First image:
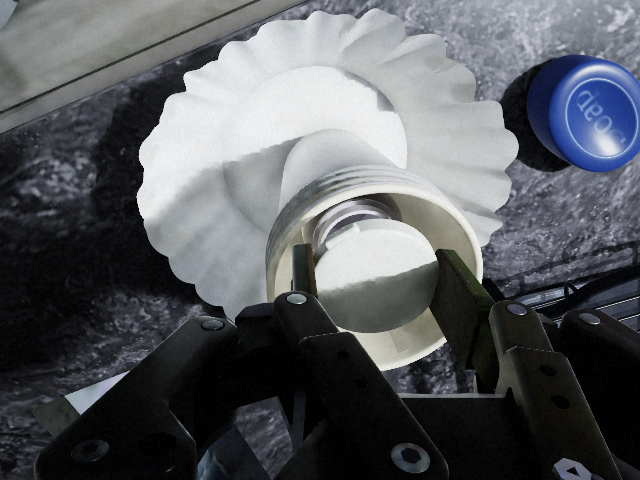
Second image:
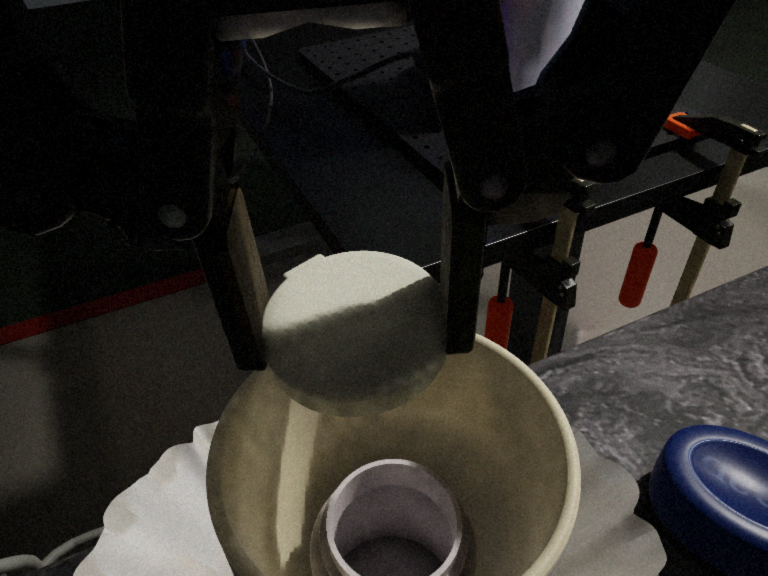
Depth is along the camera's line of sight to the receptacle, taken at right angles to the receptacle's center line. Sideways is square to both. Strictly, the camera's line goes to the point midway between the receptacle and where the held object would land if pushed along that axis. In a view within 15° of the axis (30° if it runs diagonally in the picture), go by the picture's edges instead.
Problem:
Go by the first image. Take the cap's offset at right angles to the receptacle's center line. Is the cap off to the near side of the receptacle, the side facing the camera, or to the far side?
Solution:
near
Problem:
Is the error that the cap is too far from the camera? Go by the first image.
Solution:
No
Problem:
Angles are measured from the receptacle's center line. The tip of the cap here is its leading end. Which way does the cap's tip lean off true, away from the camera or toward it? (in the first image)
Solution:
Toward
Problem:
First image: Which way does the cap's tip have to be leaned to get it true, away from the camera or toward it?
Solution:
Away
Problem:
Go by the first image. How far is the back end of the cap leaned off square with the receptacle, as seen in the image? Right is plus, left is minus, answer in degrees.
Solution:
-5.2°
